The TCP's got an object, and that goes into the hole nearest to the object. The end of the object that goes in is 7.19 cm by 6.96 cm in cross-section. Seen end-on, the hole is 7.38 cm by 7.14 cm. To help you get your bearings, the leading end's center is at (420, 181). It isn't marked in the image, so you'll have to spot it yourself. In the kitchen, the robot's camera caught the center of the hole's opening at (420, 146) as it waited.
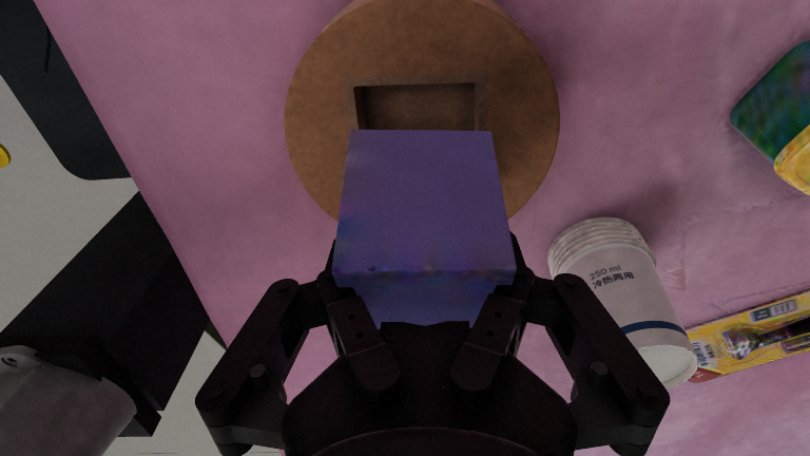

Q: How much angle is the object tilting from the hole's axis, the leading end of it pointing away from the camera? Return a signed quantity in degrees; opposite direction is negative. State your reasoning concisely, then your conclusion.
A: Leading end at (420, 181)
50 mm back along its center line: (422, 260)
If it were straight, that would be at (420, 241)
The difference has a component of 21.2 px away from the camera
At about 1.66 px/mm, that's 21.2 / 1.66 = 12.8 mm
Its back end leans asin(12.8 / 50) = 15° that way, so its leading end points towards the camera
Answer: -15
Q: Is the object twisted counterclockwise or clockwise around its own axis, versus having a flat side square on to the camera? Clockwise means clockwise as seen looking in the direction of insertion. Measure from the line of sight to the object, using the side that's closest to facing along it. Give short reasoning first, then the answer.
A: Across its leading end, its midline runs from (356, 181) to (485, 182)
Square to the camera, that would run from (356, 183) to (485, 180)
So it's rolled about 2° clockwise
Answer: clockwise
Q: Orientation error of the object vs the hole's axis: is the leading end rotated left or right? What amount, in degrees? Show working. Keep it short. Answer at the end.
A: Leading end at (420, 181)
50 mm back along its center line: (422, 260)
If it were straight, that would be at (420, 241)
The difference has a component of 2.1 px right
At about 2.2 px/mm, that's 2.1 / 2.2 = 1.0 mm
Its back end leans asin(1.0 / 50) = 1° that way, so its leading end points left
Answer: 1° left
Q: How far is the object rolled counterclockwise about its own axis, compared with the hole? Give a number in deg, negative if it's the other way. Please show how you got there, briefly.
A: Across its leading end, its midline runs from (356, 181) to (485, 182)
Matched to the hole, that would run from (357, 183) to (485, 180)
So it's rolled about 3° clockwise
Answer: -3
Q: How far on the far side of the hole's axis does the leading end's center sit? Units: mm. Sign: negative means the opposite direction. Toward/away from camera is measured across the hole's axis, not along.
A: 4.0
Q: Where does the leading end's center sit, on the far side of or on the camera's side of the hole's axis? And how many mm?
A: 4.0 mm to the far side
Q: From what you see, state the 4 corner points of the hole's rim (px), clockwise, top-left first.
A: (353, 86), (484, 81), (476, 196), (367, 198)
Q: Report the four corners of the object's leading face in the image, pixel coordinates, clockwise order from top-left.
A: (349, 128), (496, 129), (476, 223), (362, 222)
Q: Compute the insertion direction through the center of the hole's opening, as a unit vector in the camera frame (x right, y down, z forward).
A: [0.03, -0.62, 0.79]
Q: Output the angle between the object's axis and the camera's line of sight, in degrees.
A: 47
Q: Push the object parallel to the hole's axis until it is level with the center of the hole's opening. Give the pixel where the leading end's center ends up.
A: (421, 152)
